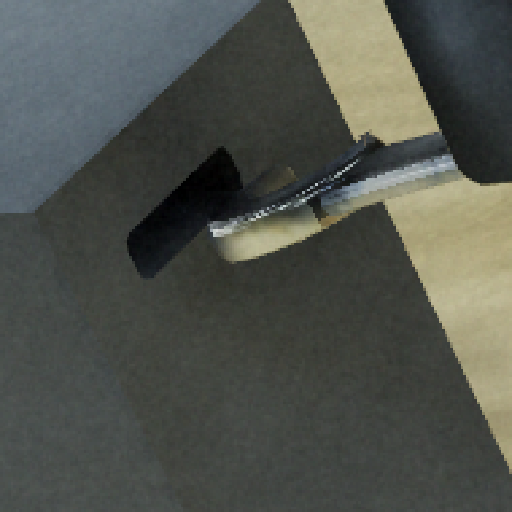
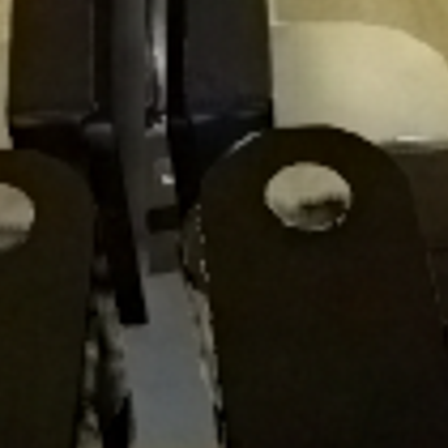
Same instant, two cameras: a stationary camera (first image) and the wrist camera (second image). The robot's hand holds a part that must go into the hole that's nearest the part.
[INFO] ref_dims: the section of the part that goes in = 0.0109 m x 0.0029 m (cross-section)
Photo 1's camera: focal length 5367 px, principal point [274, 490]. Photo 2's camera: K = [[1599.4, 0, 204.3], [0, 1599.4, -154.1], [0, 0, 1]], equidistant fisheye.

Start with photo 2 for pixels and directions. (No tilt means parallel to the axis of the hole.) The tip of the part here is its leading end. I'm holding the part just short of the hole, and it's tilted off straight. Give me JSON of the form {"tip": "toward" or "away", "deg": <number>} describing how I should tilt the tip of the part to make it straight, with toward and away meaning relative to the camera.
{"tip": "toward", "deg": 11}

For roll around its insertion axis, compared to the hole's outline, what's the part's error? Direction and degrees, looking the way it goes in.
Clockwise 3°
